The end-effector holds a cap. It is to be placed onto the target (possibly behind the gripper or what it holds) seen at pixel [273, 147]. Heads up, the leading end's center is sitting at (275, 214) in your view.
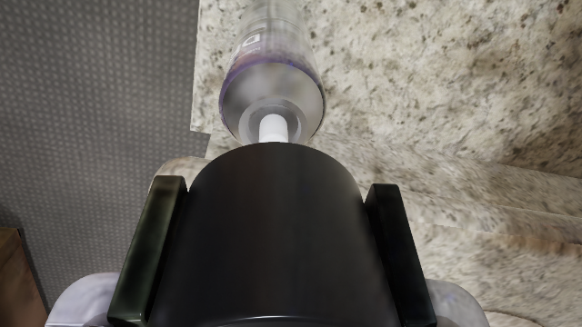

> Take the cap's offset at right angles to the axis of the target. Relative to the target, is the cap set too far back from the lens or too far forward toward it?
Too far forward toward the lens, 3.8 mm.

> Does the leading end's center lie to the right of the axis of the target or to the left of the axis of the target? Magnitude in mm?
right, 0.2 mm

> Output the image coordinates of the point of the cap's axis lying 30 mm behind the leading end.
(275, 308)

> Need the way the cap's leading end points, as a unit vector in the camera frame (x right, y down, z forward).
[-0.04, -0.59, 0.81]

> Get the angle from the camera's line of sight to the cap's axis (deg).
45 deg

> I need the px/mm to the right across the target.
2.5

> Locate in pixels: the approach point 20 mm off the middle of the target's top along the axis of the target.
(274, 179)

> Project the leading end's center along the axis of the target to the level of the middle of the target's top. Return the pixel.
(274, 139)
